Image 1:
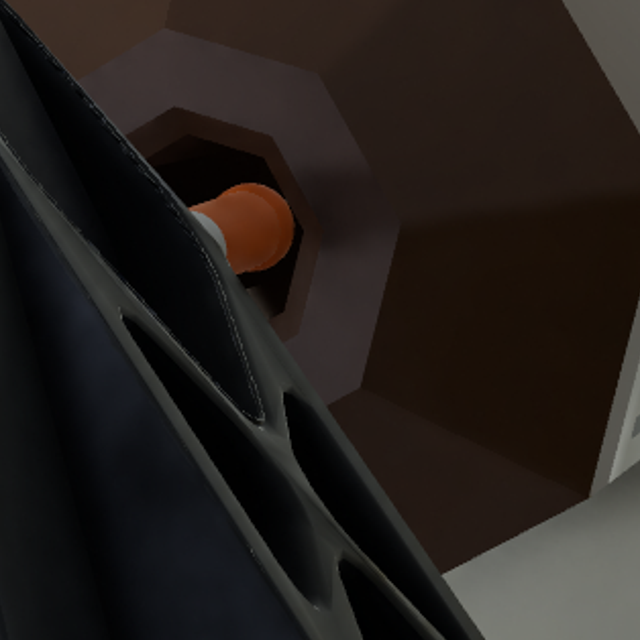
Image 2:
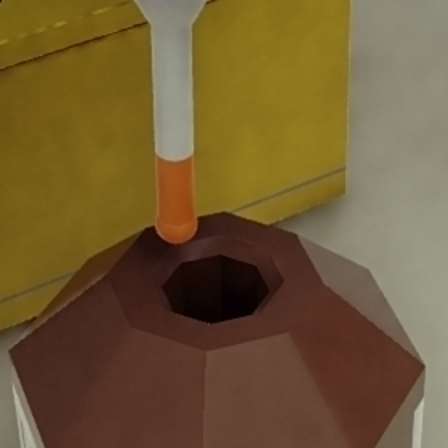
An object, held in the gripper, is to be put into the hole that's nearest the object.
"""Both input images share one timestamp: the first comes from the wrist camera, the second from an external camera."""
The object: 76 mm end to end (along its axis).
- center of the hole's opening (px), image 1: (192, 244)
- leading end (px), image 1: (264, 222)
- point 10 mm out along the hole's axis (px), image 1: (126, 262)
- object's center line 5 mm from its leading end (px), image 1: (234, 233)
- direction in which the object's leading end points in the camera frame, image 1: [0.39, 0.02, 0.92]
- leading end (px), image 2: (176, 239)
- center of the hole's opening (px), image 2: (215, 278)
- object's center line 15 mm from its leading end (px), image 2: (173, 126)
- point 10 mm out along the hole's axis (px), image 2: (212, 207)
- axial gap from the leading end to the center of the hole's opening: 3 mm
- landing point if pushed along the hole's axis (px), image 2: (177, 259)
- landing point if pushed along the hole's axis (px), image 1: (281, 217)

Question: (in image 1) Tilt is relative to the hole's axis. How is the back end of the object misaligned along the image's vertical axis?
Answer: Tilted down

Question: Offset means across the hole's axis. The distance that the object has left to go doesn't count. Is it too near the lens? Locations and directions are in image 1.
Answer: Yes

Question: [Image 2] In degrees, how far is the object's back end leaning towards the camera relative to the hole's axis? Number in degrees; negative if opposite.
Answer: -1
